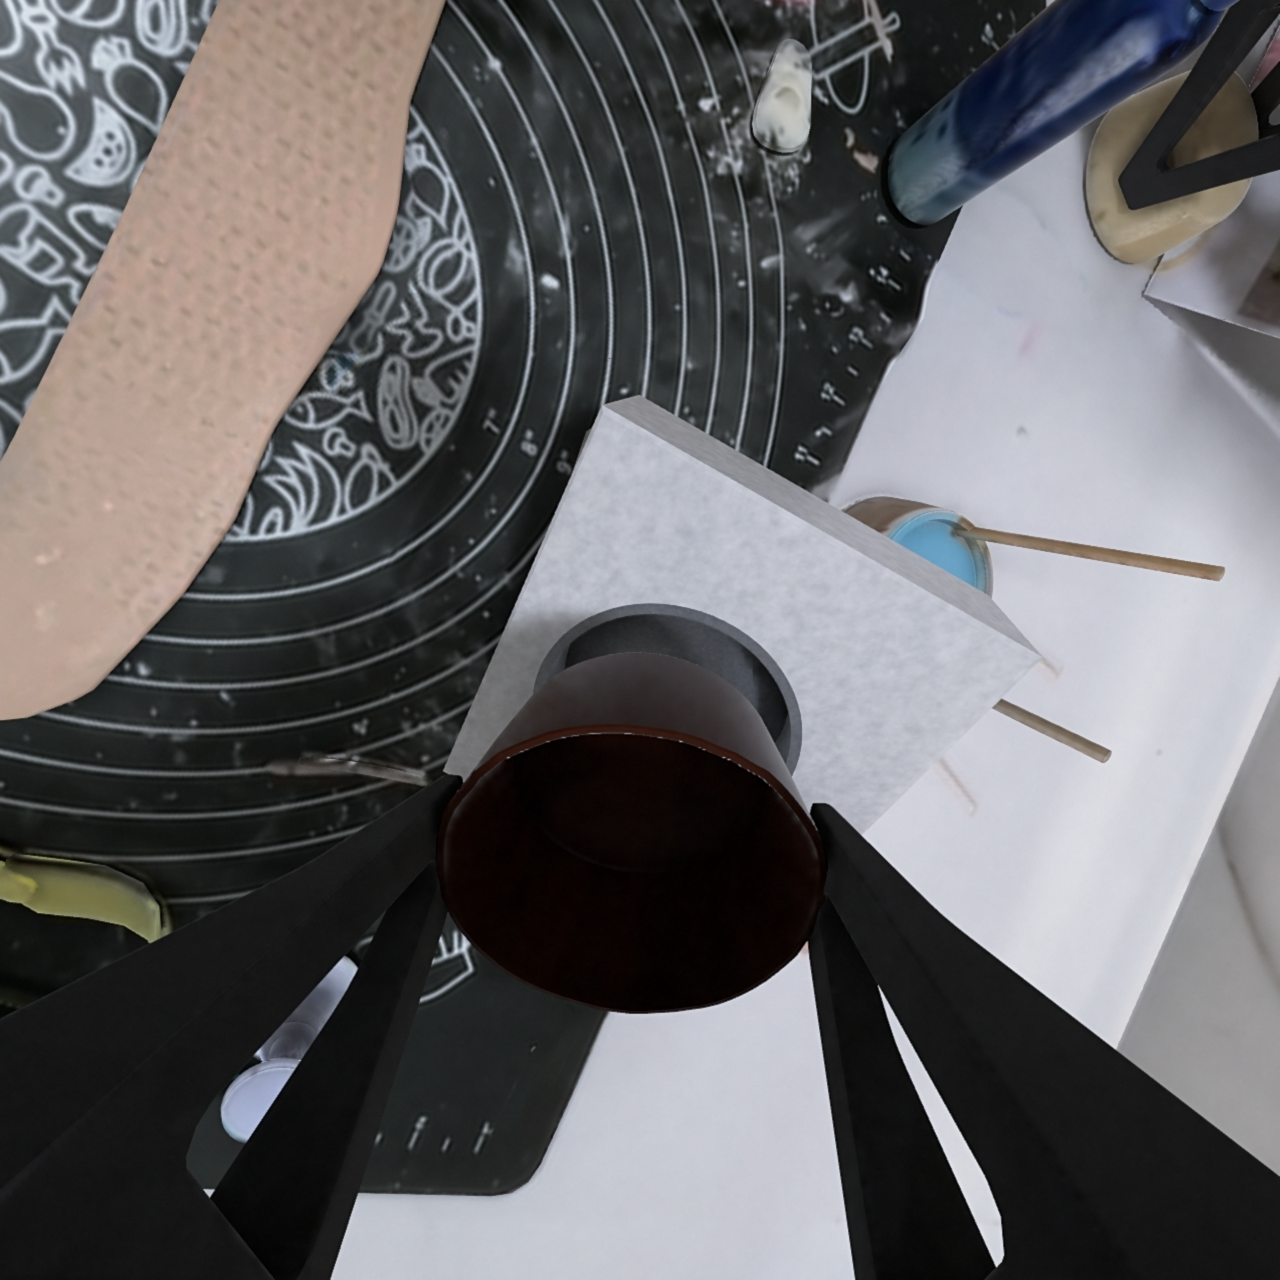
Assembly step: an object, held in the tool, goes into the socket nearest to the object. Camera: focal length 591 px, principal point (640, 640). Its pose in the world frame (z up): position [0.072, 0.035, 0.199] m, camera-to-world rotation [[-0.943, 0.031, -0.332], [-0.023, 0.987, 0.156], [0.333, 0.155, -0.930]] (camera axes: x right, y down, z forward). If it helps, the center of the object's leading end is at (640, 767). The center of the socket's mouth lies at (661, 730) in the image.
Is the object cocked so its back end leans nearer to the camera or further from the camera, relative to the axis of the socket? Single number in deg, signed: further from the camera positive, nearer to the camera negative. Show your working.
If it were straight, the object would be seen about 39° from end-on
It's seen about 38° from end-on
Its back end leans 39 - 38 = 1° nearer to the camera, so its leading end points further from the camera
Answer: -1

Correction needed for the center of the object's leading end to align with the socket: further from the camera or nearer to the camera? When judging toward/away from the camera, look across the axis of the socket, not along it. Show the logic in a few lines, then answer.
Leading end at (640, 767), socket at (661, 730)
Gap along the axis ≈ 20.2 mm
Pushed straight in, it lands at (657, 716)
Its miss has a component of 12.0 px nearer to the camera
Scale that way ≈ 3.41 px/mm
Offset = 12.0 / 3.41 = 3.5 mm
Answer: further

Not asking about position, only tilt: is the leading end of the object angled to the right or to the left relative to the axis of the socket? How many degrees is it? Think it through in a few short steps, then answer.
Leading end at (640, 767)
30 mm back along its center line: (628, 880)
If it were straight, that would be at (603, 878)
The difference has a component of 24.7 px to the right
At about 6.05 px/mm, that's 24.7 / 6.05 = 4.1 mm
Its back end leans asin(4.1 / 30) = 8° that way, so its leading end points to the left
Answer: left, 8°

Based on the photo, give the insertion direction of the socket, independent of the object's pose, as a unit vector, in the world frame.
[-0.50, -0.28, -0.82]

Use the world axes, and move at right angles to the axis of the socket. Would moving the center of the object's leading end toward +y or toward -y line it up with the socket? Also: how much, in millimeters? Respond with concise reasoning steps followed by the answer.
Move to the right ≈ 1.8 mm, along [-0.86, 0.27, 0.43]
Move further from the camera ≈ 3.5 mm, along [0.10, 0.92, -0.38]
y: 1.8 × 0.27 + 3.5 × 0.92 = 3.7 mm
Answer: +y, 3.7 mm

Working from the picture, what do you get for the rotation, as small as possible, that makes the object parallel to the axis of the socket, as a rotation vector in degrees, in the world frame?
[-1, 8, -2]

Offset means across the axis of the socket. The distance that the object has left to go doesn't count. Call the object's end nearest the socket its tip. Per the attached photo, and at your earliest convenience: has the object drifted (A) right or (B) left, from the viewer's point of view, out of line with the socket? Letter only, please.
B

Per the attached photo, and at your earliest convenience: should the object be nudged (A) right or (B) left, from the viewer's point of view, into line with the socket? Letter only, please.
A

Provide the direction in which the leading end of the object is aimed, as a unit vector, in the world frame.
[-0.38, -0.28, -0.88]

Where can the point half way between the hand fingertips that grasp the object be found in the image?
(633, 813)

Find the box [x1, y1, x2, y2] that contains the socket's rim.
[542, 614, 790, 827]

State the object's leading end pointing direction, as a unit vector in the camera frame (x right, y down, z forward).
[0.07, -0.43, 0.90]

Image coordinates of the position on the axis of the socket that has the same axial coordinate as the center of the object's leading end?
(644, 782)
